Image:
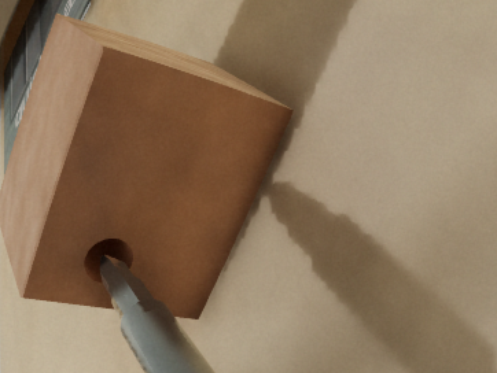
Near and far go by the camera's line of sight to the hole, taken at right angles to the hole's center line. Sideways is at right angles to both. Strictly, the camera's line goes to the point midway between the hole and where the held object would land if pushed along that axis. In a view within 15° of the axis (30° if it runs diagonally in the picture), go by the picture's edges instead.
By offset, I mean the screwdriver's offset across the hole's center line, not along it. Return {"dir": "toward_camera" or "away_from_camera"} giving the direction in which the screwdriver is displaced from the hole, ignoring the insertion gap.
{"dir": "toward_camera"}
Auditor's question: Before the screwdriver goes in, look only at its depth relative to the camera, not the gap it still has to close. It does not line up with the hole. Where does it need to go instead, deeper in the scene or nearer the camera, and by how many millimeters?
Deeper in the scene, 1.6 mm
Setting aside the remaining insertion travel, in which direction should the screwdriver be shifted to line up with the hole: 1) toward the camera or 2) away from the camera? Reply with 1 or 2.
2
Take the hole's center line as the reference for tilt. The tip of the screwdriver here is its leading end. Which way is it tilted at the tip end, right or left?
left
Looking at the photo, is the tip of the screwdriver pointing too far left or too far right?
It's pointing too far left.
